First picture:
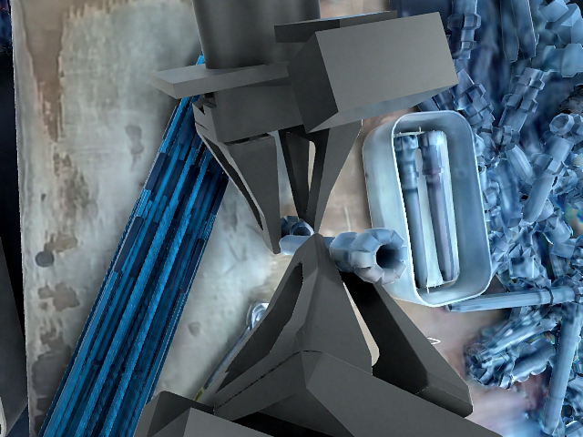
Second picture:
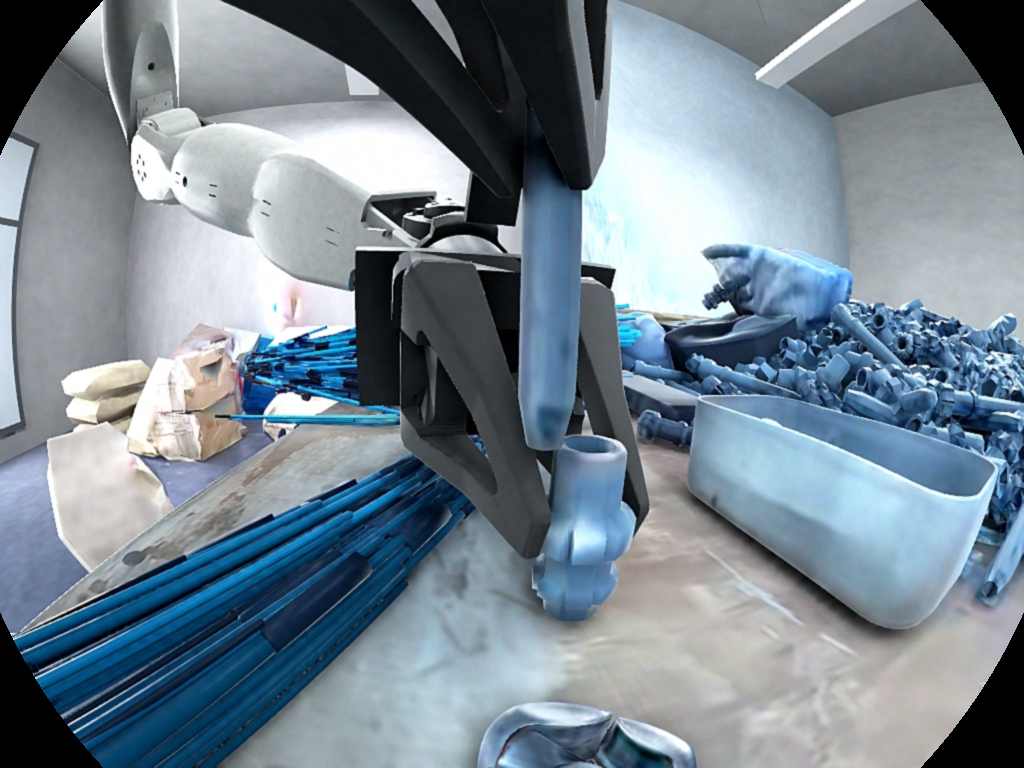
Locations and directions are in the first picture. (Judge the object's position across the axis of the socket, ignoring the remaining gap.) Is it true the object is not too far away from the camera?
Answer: Yes
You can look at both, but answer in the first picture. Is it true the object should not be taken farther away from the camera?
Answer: No
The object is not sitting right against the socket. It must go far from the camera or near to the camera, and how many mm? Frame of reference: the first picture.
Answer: Far from the camera, by 9.8 mm.
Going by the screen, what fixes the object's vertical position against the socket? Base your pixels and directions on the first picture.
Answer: Bring it higher
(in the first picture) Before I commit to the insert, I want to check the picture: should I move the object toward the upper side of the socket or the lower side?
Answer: Move it toward the upper side in the picture.
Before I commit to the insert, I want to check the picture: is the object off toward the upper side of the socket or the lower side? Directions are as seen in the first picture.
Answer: It's off toward the lower side in the picture.
